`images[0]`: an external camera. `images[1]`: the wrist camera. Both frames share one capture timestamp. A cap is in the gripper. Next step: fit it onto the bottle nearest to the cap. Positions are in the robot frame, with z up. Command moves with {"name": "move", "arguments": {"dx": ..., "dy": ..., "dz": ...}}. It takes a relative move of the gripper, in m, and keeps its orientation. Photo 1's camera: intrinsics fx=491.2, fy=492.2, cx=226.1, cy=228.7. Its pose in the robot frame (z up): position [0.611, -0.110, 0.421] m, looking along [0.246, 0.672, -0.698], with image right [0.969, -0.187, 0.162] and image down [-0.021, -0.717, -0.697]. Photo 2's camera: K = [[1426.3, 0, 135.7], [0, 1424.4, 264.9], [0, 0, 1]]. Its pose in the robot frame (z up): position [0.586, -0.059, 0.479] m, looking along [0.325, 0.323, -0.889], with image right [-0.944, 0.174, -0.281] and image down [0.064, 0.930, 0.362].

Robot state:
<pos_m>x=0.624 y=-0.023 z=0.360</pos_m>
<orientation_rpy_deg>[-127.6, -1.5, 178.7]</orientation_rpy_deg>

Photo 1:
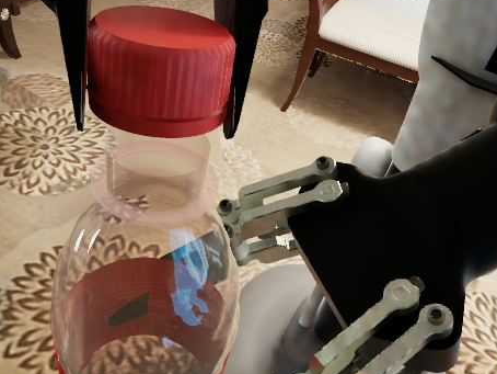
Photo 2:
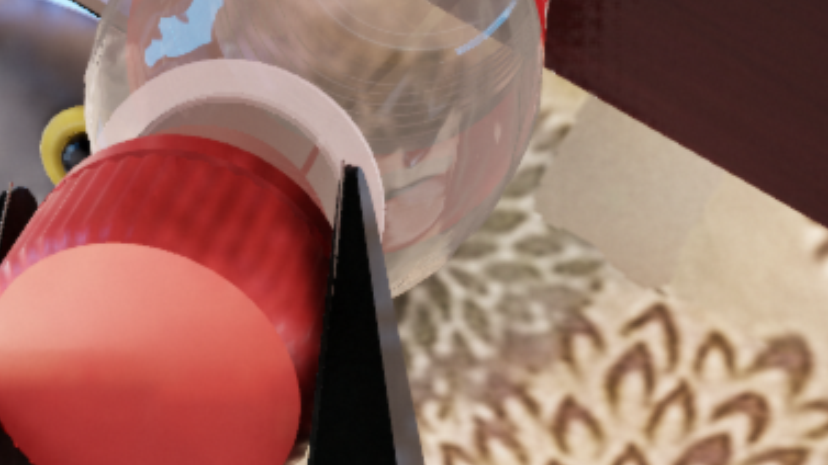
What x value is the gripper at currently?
0.624

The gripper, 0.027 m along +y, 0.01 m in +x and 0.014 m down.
{"name": "move", "arguments": {"dx": 0.010, "dy": 0.027, "dz": -0.014}}
